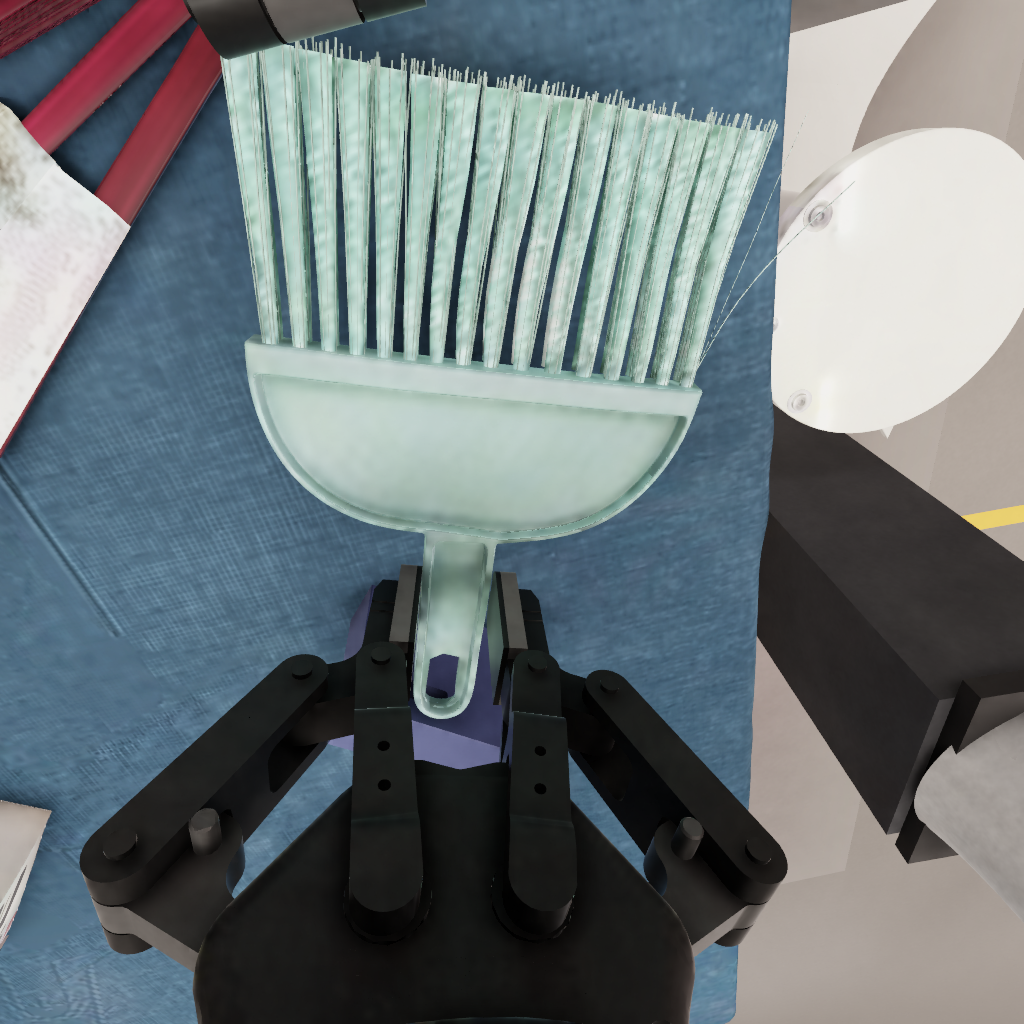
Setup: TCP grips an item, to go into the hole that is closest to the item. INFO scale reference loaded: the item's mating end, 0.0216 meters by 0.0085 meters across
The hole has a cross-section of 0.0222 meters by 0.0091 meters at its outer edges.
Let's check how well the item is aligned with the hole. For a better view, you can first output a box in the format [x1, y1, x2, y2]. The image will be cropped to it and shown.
[300, 520, 610, 830]
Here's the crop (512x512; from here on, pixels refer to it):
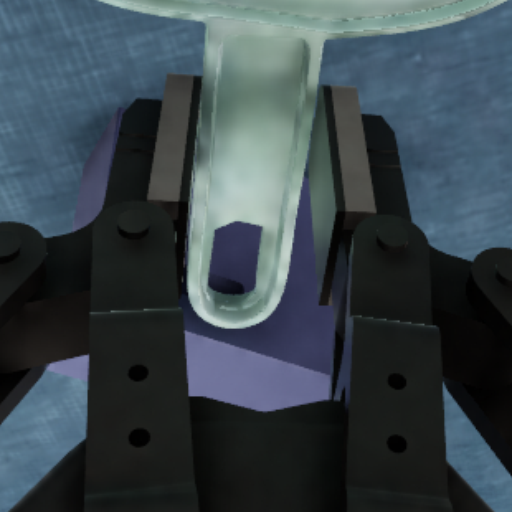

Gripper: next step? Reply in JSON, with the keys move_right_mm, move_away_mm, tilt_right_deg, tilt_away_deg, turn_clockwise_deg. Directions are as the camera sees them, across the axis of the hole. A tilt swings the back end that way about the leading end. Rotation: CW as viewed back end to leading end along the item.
{"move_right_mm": -9.6, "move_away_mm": 4.6, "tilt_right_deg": 21, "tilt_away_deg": 9, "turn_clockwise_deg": -2}
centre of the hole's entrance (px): (201, 284)
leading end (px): (231, 316)
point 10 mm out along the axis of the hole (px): (222, 256)
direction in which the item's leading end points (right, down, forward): [-0.13, 0.87, 0.48]
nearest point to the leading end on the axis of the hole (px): (205, 279)
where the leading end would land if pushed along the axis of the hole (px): (227, 322)
